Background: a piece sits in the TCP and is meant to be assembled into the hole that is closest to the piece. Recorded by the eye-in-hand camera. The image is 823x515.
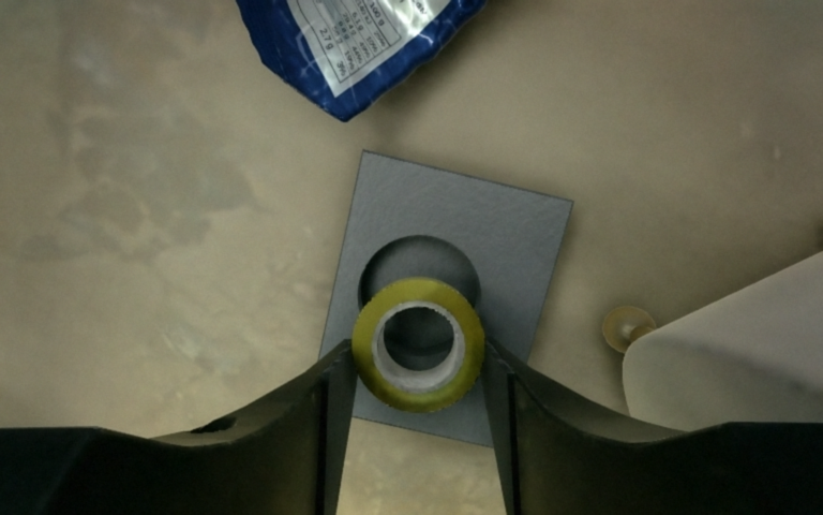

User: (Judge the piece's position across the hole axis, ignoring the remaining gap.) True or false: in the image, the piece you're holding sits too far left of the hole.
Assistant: True

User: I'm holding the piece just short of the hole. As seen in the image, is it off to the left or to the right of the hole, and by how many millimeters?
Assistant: To the left, 1 mm

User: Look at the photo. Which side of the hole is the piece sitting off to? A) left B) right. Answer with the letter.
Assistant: A

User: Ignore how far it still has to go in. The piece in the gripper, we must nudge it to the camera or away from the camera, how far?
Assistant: To the camera, 14 mm.

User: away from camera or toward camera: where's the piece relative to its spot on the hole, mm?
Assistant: away from camera, 14 mm

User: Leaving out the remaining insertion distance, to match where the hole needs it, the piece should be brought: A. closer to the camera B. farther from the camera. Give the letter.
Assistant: A

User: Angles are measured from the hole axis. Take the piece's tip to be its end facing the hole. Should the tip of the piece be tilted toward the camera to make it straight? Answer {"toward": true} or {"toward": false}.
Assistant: {"toward": true}
